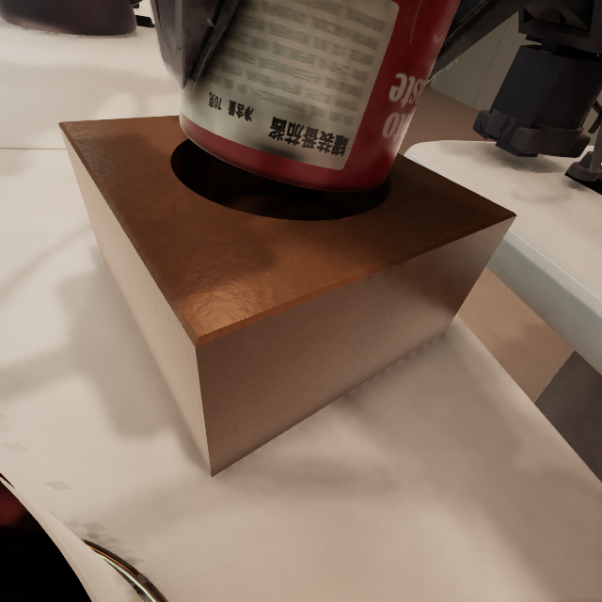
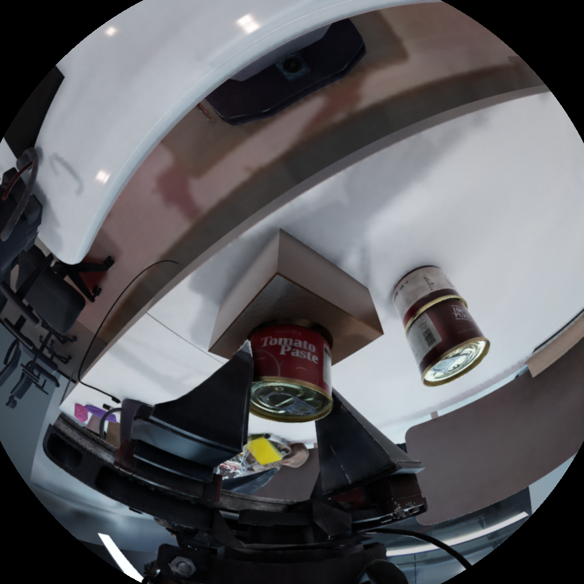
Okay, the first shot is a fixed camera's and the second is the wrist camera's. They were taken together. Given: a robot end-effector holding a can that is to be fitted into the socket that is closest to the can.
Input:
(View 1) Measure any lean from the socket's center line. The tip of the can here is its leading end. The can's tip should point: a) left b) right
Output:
b
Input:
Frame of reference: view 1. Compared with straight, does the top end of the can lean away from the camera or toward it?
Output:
away
